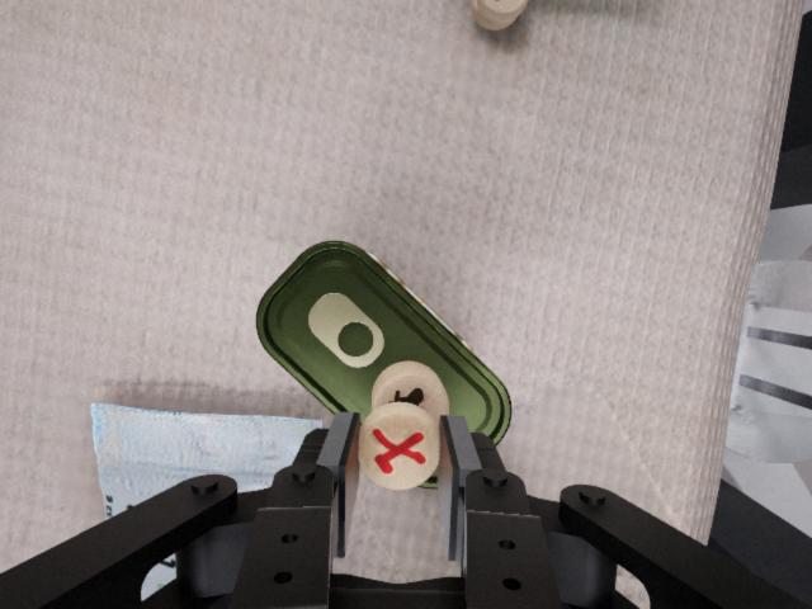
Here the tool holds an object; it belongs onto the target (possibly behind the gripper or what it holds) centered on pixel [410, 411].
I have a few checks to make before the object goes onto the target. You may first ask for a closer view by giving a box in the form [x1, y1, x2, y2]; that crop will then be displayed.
[270, 340, 470, 540]
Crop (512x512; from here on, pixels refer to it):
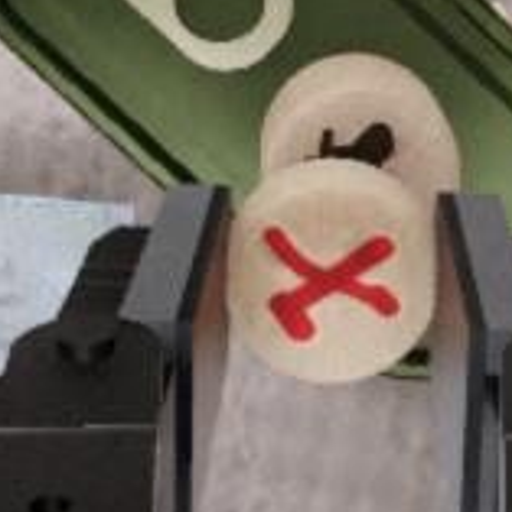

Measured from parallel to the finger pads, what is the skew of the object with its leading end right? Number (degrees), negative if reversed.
0

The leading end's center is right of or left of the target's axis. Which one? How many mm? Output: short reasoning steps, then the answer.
Leading end at (332, 251), target at (361, 181)
Gap along the axis ≈ 7.7 mm
Pushed straight on, it lands at (332, 231)
Its miss has a component of 30.0 px left
Scale that way ≈ 8.23 px/mm
Offset = 30.0 / 8.23 = 3.6 mm
Answer: Left, 3.6 mm

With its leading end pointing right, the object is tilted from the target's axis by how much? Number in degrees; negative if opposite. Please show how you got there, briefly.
Leading end at (332, 251)
10 mm back along its center line: (331, 287)
If it were straight, that would be at (331, 280)
The difference has a component of 0.9 px left
At about 9.17 px/mm, that's 0.9 / 9.17 = 0.1 mm
Its tail end leans asin(0.1 / 10) = 1° that way, so its leading end points right
Answer: 1

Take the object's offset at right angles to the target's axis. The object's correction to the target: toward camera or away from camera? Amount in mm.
Toward camera, 6.2 mm.

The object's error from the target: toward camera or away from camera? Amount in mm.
Away from camera, 6.2 mm.

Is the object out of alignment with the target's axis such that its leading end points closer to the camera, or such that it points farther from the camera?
Closer
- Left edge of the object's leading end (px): (230, 253)
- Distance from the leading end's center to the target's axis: 7.2 mm
